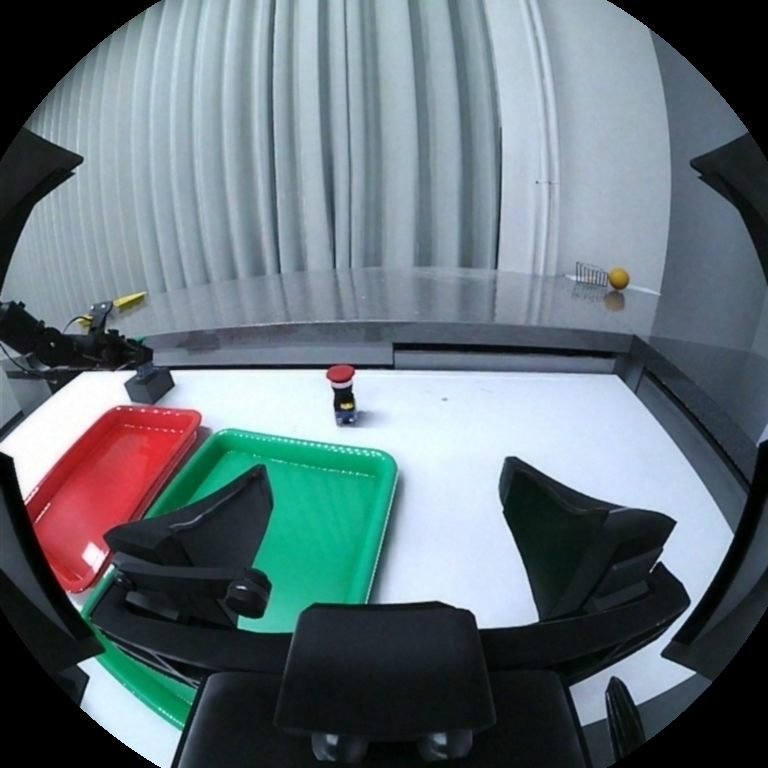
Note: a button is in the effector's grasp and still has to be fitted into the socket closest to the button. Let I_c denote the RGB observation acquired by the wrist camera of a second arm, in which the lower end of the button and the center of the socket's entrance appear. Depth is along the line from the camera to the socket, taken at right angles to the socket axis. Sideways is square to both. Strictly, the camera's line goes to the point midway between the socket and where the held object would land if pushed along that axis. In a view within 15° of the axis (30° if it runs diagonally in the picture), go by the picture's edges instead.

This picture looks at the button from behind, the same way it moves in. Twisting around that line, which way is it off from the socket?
Clockwise.

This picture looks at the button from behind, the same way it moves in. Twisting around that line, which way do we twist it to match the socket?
Counterclockwise.

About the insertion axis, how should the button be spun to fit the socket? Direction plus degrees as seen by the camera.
CCW 13°

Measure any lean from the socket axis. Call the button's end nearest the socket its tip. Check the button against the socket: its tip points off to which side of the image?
Left

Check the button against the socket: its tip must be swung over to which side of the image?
Right

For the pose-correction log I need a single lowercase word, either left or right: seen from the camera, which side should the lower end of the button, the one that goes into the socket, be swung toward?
right

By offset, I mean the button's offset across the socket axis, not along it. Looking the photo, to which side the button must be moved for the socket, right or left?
Right
